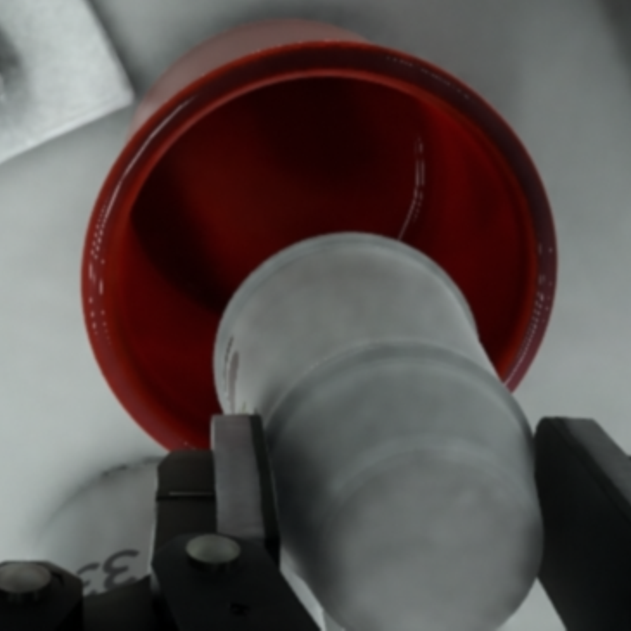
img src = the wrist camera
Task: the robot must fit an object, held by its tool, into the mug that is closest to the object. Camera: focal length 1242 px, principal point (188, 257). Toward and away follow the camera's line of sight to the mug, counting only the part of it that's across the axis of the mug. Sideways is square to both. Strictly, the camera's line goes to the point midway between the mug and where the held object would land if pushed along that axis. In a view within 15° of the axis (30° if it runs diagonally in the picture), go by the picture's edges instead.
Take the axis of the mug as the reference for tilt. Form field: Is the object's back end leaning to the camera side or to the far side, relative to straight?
The back end leans 4° to the camera side.
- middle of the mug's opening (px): (318, 283)
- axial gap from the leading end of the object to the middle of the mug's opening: 25.8 mm
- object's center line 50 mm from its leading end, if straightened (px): (403, 507)
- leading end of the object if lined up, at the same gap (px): (338, 334)
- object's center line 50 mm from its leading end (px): (396, 482)
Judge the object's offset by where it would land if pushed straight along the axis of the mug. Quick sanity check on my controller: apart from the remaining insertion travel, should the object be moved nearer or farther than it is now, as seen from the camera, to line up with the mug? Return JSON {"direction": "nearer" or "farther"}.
{"direction": "nearer"}
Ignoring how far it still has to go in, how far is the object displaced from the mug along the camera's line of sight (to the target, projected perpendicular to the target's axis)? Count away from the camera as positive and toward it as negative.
+4.8 mm
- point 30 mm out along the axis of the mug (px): (342, 344)
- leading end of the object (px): (345, 359)
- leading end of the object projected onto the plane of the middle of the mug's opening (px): (323, 306)
